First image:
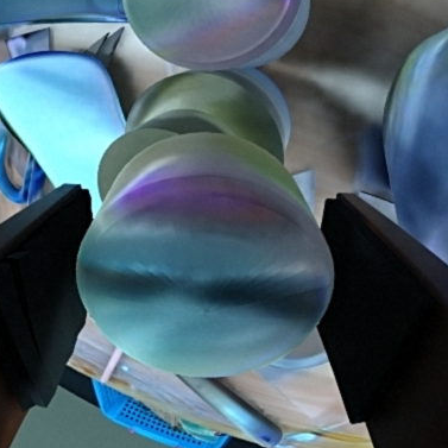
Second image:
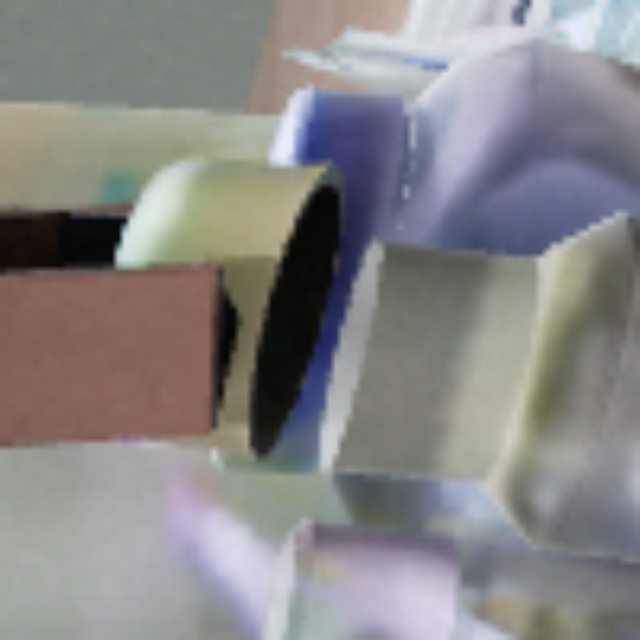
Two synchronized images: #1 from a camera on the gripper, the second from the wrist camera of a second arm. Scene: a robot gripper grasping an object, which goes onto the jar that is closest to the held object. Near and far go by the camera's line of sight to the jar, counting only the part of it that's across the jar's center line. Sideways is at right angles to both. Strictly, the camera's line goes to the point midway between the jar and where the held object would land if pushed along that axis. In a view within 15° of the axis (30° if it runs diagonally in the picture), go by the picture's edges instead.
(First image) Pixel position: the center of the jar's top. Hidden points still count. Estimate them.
[162, 200]

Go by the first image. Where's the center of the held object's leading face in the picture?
[205, 237]

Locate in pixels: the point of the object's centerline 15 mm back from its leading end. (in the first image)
[204, 281]

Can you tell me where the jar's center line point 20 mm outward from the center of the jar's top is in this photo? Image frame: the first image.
[123, 246]

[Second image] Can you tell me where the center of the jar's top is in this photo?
[349, 355]

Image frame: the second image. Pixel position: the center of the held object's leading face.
[296, 312]

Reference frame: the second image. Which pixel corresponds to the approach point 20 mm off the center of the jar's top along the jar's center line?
[204, 345]

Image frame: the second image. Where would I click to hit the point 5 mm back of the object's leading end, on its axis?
[262, 308]

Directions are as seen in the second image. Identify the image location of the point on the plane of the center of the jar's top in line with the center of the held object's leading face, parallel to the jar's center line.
[348, 316]

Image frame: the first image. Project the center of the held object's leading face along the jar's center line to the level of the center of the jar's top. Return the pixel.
[214, 220]

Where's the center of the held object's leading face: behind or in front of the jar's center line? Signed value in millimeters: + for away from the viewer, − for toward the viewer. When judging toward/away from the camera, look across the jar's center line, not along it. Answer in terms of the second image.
12.6

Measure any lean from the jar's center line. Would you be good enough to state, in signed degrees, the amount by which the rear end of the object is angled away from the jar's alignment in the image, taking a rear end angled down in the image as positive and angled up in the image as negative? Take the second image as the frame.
-1.5°

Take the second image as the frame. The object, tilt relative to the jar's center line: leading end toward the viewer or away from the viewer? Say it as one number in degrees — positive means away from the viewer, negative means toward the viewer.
-15.4

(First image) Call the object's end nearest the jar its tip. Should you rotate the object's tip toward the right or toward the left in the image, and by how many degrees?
Toward the right, 12.5°

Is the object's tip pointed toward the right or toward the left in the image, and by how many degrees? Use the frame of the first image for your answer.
Toward the left, 12.5°
